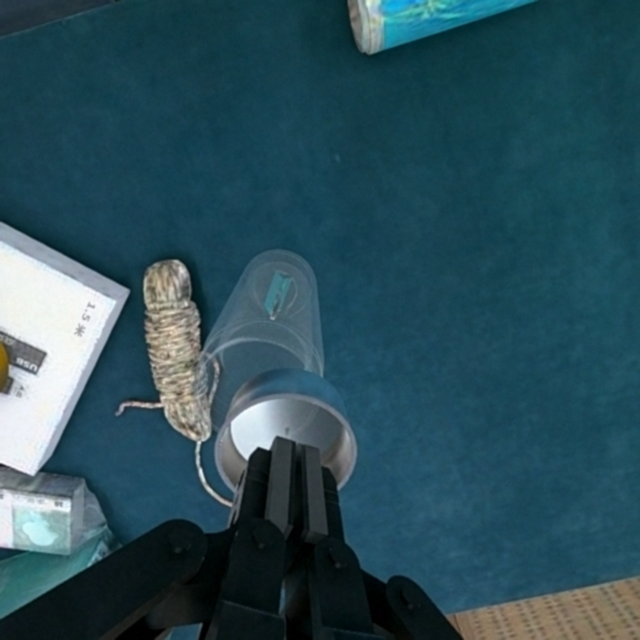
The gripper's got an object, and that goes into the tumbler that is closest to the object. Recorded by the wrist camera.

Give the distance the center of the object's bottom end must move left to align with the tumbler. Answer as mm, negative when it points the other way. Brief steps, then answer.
Leading end at (287, 420), tumbler at (257, 393)
Gap along the axis ≈ 31.8 mm
Pushed straight in, it lands at (290, 381)
Its miss has a component of 30.7 px right
Scale that way ≈ 2.11 px/mm
Offset = 30.7 / 2.11 = 14.5 mm
Answer: 14.5
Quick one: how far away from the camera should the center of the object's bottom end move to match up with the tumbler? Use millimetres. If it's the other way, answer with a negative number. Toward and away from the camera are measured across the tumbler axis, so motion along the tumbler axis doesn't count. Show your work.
Leading end at (287, 420), tumbler at (257, 393)
Gap along the axis ≈ 31.8 mm
Pushed straight in, it lands at (290, 381)
Its miss has a component of 16.2 px toward the camera
Scale that way ≈ 1.84 px/mm
Offset = 16.2 / 1.84 = 8.8 mm
Answer: 8.8
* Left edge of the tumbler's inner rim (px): (199, 386)
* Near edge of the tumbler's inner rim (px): (263, 341)
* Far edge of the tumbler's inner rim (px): (251, 440)
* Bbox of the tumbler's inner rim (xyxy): [199, 342, 313, 440]
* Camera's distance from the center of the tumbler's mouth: 20.5 cm
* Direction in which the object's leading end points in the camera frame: [-0.05, -0.36, 0.93]
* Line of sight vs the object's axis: 35°
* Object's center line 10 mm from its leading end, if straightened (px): (286, 435)
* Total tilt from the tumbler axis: 1°
